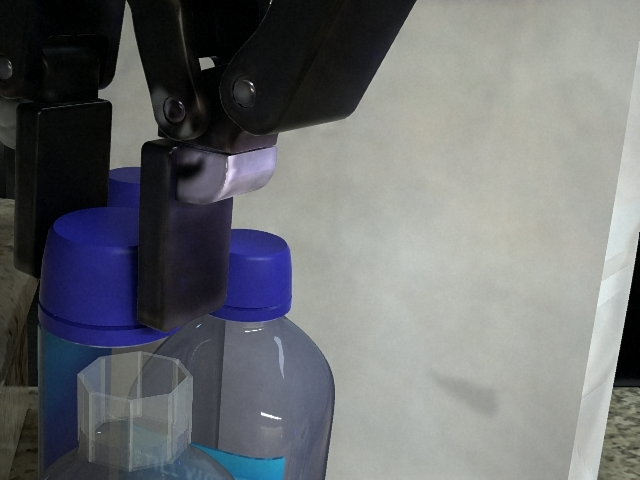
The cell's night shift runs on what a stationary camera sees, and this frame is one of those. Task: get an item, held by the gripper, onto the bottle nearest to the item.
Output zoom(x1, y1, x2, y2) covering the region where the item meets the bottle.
zoom(0, 170, 300, 470)
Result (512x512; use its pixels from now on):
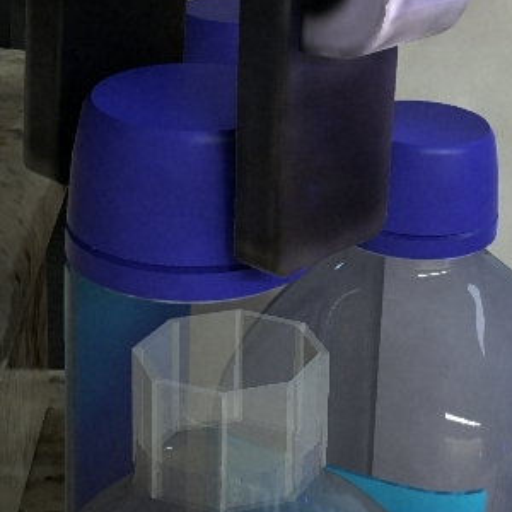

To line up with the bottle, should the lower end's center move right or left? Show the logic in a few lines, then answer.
Lower end at [194, 253], bottle at [231, 350]
Gap along the axis ≈ 16.8 mm
Pushed straight on, it lands at [193, 371]
Its miss has a component of 38.2 px left
Scale that way ≈ 7.66 px/mm
Offset = 38.2 / 7.66 = 5.0 mm
Final answer: Right

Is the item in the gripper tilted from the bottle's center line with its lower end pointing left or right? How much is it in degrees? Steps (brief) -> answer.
Lower end at [194, 253]
20 mm back along its center line: [195, 106]
If it were straight, that would be at [195, 105]
The difference has a component of 0.4 px right
At about 8.22 px/mm, that's 0.4 / 8.22 = 0.0 mm
Its tail end leans asin(0.0 / 20) = 0° that way
Final answer: 0°

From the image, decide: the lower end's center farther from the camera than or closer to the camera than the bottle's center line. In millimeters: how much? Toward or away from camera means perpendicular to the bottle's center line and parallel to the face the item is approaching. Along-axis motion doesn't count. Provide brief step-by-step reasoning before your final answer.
Lower end at [194, 253], bottle at [231, 350]
Gap along the axis ≈ 16.8 mm
Pushed straight on, it lands at [193, 371]
Its miss has a component of 19.8 px closer to the camera
Scale that way ≈ 3.45 px/mm
Offset = 19.8 / 3.45 = 5.7 mm
Final answer: Closer, 5.7 mm

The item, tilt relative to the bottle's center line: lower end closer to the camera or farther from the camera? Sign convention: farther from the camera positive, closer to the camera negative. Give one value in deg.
1

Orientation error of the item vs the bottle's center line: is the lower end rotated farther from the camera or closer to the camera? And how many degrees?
Farther, 1°
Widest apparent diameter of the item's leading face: 252 px
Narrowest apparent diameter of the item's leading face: 104 px
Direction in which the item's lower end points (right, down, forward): [-0.08, 0.94, 0.34]
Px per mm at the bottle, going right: 7.5
